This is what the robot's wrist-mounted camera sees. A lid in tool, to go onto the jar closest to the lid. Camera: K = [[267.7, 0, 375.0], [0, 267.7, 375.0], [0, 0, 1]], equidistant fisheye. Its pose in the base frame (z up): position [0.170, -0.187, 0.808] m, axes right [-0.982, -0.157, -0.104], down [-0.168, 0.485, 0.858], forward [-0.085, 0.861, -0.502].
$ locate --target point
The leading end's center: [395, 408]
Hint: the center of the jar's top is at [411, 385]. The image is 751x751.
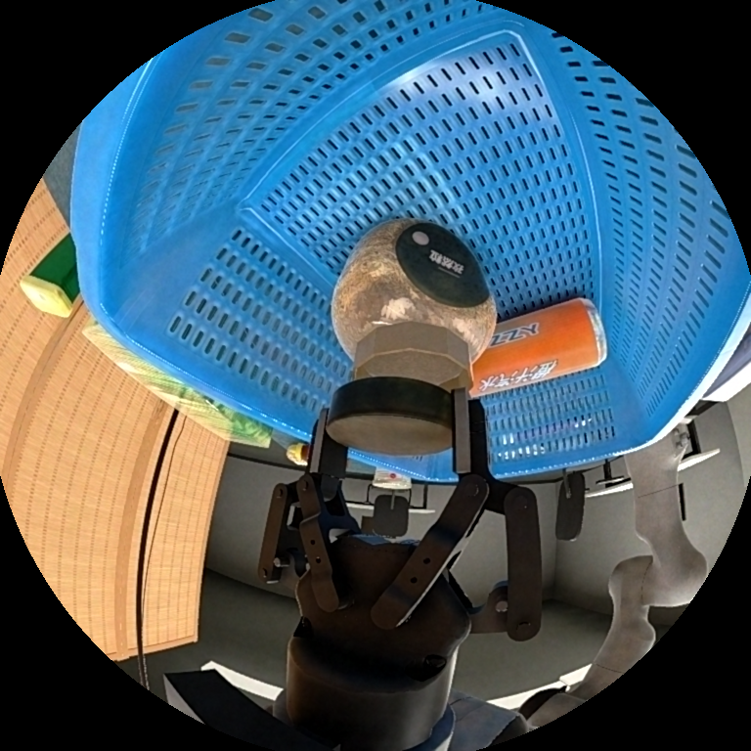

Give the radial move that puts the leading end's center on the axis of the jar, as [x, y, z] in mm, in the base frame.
[-4.1, -16.0, 0.0]
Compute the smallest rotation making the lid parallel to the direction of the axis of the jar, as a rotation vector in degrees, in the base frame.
[-1, 0, 0]
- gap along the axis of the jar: 5.9 mm
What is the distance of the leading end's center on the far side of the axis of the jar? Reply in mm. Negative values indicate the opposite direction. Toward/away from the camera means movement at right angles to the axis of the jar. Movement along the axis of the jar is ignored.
14.7
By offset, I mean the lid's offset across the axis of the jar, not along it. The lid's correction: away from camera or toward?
Toward the camera.
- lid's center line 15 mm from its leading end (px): [392, 435]
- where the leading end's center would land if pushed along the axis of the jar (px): [395, 398]
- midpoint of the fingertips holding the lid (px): [393, 406]
